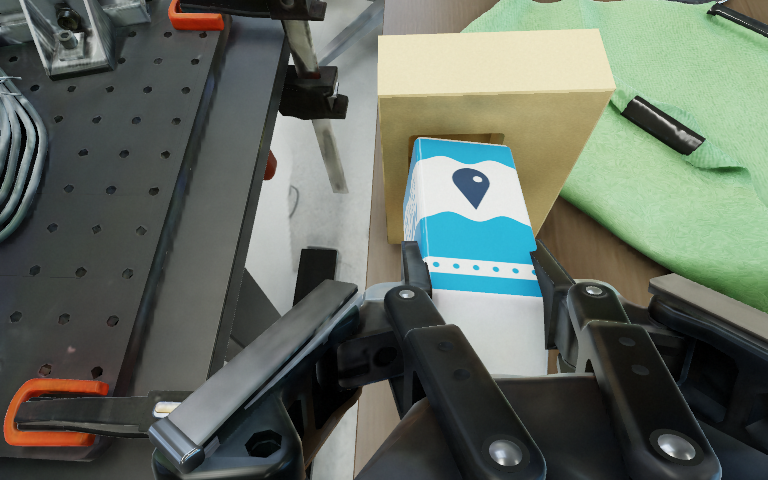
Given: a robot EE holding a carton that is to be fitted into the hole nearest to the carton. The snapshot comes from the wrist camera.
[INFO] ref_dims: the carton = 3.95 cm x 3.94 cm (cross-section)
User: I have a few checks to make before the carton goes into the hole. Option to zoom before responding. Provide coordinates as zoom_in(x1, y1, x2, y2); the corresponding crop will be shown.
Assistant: zoom_in(230, 40, 670, 480)
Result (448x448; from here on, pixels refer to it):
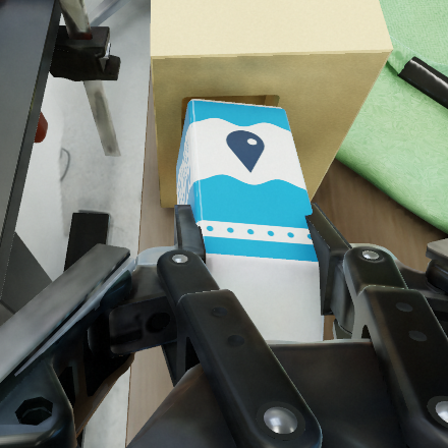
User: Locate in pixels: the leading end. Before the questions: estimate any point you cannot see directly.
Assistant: (227, 138)
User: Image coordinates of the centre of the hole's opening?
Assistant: (226, 125)
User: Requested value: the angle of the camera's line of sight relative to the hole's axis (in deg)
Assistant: 54 deg
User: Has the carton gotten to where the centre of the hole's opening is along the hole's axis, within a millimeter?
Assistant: No
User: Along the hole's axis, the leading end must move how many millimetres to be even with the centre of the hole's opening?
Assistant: 9.8 mm
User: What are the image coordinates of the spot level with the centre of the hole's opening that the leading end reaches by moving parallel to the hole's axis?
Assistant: (225, 119)
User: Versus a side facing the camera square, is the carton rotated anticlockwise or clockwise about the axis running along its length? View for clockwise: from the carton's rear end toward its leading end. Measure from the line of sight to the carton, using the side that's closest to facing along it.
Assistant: Clockwise
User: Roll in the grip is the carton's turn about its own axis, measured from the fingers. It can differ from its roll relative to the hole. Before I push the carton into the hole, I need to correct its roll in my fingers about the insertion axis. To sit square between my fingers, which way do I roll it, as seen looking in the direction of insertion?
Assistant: Counterclockwise
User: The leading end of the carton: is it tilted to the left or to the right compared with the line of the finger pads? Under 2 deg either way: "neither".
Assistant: neither
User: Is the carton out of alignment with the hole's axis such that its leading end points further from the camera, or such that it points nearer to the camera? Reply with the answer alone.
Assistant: Further
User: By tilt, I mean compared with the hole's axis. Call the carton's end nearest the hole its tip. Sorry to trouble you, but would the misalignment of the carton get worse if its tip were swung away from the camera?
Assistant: Yes
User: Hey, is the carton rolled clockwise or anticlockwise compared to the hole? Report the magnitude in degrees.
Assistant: Clockwise, 8 deg
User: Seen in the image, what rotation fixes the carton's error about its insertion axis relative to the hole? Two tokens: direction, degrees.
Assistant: anticlockwise 8
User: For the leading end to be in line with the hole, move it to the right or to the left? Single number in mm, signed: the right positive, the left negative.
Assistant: 0.4
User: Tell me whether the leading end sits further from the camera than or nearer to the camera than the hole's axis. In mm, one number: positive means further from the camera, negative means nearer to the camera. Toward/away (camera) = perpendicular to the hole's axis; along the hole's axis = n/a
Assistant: -4.6
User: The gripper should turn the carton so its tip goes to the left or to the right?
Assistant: So the tip goes to the right.
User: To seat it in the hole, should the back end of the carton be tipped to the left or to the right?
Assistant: left
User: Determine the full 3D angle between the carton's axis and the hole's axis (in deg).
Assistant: 15 deg
